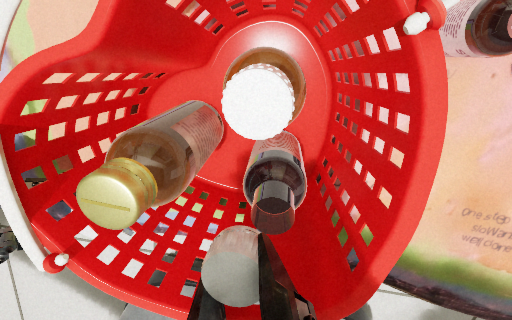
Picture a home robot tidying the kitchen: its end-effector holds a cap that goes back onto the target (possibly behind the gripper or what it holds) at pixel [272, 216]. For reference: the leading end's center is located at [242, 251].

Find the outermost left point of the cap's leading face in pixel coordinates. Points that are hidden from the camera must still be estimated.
[213, 245]
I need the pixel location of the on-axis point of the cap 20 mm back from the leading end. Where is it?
[233, 279]
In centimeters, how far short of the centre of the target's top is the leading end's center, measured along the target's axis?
1.42 cm
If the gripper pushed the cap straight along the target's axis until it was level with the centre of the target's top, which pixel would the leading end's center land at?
[246, 233]
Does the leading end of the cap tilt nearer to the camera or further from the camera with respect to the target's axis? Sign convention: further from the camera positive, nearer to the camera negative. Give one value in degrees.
4
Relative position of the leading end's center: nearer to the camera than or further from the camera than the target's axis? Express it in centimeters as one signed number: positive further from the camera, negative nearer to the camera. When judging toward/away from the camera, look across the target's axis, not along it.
1.43
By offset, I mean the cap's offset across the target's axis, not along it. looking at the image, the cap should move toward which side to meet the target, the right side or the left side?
the right side
